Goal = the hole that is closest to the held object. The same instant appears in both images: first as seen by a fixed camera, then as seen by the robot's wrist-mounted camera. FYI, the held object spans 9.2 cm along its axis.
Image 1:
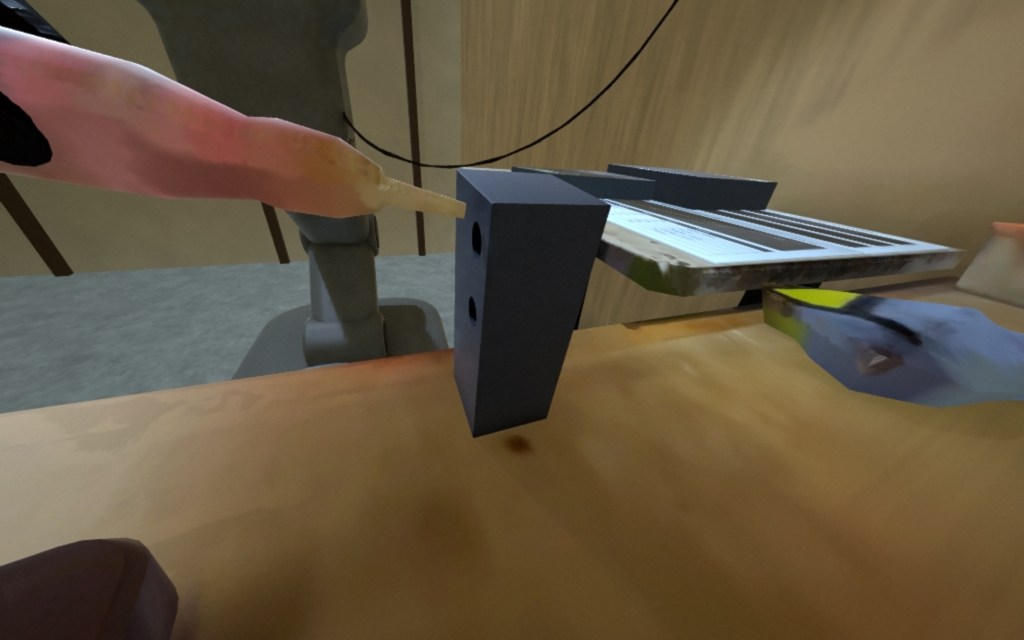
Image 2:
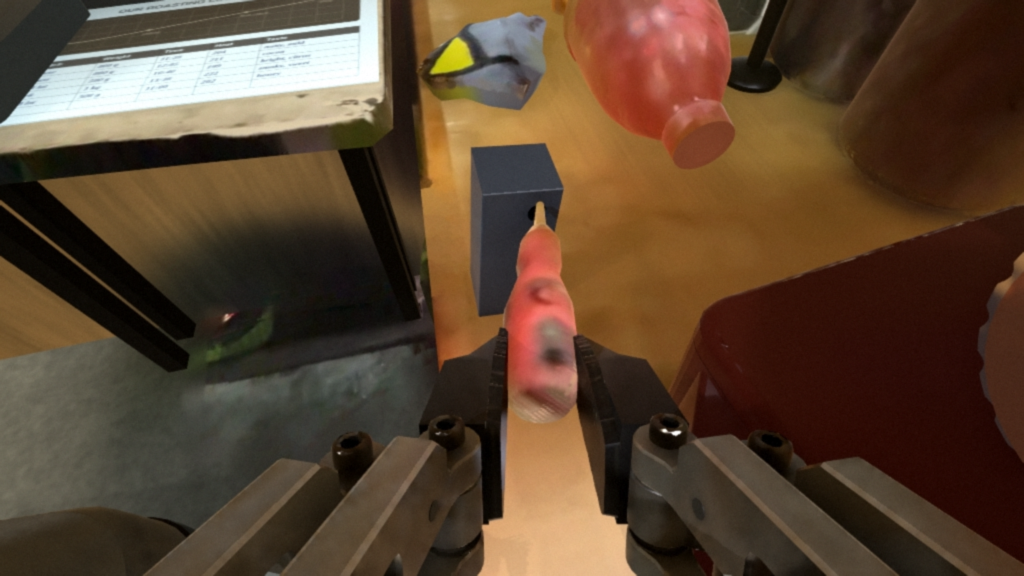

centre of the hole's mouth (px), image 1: [476, 240]
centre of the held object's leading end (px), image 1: [465, 210]
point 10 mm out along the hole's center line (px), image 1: [436, 242]
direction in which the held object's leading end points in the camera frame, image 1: [0.96, 0.12, 0.25]
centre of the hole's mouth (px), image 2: [537, 213]
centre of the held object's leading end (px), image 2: [540, 205]
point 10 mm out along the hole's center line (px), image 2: [543, 230]
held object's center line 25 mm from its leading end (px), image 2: [541, 244]
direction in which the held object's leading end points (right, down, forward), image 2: [0.03, -0.71, 0.71]
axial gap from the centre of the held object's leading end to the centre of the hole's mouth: 3.0 mm
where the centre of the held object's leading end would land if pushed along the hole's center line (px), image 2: [538, 200]
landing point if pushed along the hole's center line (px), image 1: [477, 210]

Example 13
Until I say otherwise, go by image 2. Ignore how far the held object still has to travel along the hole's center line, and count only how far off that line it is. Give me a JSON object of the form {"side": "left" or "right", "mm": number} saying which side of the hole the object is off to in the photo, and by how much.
{"side": "right", "mm": 2.0}

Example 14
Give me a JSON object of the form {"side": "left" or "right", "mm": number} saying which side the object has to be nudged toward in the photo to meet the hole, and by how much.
{"side": "left", "mm": 2.0}

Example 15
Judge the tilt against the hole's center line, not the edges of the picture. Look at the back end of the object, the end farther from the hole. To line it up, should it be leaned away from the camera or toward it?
Away

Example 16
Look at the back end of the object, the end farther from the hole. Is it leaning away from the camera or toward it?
Toward it

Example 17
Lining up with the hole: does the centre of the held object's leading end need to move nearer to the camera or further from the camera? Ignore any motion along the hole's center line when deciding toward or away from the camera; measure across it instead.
further

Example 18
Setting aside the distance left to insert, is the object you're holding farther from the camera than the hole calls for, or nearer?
Nearer

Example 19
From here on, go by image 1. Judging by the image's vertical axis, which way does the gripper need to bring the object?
Down
